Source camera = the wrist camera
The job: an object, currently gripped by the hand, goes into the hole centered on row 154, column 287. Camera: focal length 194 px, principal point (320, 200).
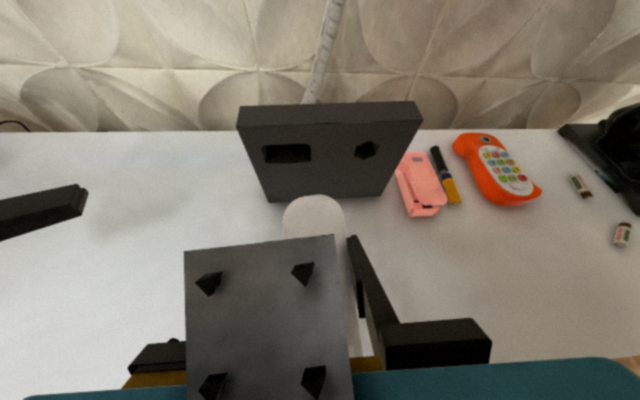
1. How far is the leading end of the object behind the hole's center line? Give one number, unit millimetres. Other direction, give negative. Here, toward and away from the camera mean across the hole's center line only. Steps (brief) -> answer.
Leading end at (311, 197), hole at (287, 154)
Gap along the axis ≈ 60.8 mm
Pushed straight in, it lands at (307, 138)
Its miss has a component of 15.8 px toward the viewer
Scale that way ≈ 0.8 px/mm
Offset = 15.8 / 0.8 = 19.8 mm
=> -19.8
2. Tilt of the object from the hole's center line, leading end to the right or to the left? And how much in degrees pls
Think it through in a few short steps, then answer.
Leading end at (311, 197)
20 mm back along its center line: (314, 225)
If it were straight, that would be at (313, 223)
The difference has a component of 1.6 px to the right
At about 1.45 px/mm, that's 1.6 / 1.45 = 1.1 mm
Its tail end leans asin(1.1 / 20) = 3° that way, so its leading end points to the left
=> 3° left
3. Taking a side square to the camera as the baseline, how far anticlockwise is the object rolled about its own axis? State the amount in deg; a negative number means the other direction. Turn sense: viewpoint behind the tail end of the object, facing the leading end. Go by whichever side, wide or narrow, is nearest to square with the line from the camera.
8
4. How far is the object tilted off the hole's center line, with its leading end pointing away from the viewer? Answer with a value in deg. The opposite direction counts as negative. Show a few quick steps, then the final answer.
If it were straight, the object would be seen about 59° from end-on
It's seen about 75° from end-on
Its tail end leans 75 - 59 = 16° away from the viewer, so its leading end points toward the viewer
=> -16
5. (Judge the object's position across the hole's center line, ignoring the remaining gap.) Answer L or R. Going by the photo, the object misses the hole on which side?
R
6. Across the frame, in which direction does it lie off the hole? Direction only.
right
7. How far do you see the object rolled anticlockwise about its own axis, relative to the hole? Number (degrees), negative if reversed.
10
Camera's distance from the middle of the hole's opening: 19.3 cm
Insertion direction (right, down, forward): [-0.08, -0.86, 0.50]
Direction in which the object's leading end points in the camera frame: [-0.11, -0.96, 0.25]
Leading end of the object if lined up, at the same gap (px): (286, 211)
